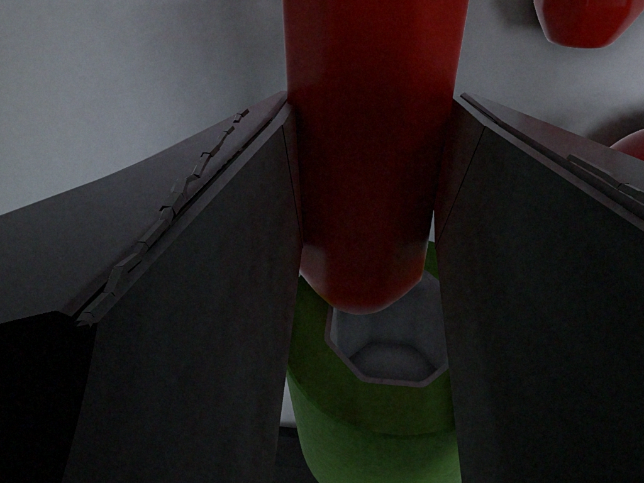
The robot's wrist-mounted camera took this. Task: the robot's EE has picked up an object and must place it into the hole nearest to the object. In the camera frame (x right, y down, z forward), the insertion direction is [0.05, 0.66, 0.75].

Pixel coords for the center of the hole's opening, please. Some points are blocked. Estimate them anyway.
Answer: [395, 321]
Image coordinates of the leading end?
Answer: [358, 286]
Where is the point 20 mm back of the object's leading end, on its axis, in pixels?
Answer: [364, 176]
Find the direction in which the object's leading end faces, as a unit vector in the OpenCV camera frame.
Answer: [0.01, 0.73, 0.68]
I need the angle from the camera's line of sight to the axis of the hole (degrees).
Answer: 33.1
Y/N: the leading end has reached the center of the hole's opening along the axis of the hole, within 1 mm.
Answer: Yes
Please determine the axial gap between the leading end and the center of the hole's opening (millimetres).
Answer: 0.6
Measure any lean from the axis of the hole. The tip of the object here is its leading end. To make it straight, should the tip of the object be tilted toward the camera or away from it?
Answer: The tip should be tilted 6.2° away from the camera.
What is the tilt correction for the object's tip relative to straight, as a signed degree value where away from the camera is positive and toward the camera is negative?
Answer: +6.2°
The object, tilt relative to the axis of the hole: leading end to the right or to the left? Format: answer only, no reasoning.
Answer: Left
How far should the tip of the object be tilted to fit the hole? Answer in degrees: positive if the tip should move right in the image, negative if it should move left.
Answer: +1.7°
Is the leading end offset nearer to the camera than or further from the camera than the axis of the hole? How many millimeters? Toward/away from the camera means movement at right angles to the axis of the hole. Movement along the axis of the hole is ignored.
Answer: 5.3 mm further
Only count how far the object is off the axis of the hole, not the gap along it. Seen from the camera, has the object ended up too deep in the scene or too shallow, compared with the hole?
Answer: Too deep
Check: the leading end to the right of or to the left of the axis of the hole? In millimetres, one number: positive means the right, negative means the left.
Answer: -5.5
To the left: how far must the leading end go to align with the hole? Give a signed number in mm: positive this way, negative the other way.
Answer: -5.5
